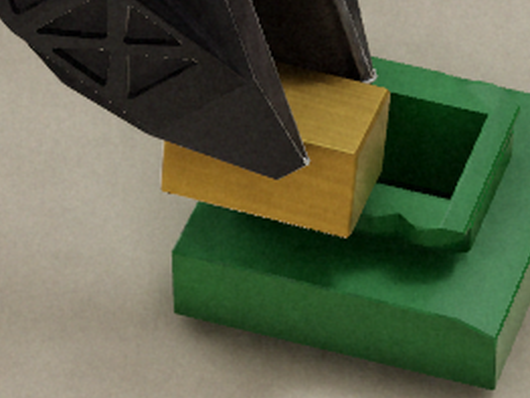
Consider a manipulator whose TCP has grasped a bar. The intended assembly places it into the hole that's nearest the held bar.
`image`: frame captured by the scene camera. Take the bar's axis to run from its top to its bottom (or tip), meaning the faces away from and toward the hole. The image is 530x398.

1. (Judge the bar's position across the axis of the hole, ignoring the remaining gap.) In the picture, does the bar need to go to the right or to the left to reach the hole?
It needs to go to the right.
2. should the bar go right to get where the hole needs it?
yes
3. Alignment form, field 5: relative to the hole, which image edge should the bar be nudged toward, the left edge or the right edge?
Right edge
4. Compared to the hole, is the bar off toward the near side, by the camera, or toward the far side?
Toward the near side, 11.9 mm.
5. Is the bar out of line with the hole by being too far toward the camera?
Yes
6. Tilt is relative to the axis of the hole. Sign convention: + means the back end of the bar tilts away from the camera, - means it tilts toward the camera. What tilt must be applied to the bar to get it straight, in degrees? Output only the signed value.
-5.8
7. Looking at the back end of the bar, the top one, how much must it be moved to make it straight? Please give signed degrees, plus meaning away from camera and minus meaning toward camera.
-5.8°
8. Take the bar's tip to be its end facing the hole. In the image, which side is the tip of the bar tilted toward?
Left
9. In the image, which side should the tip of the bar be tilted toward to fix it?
Right
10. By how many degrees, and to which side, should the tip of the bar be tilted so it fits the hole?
4.4° to the right
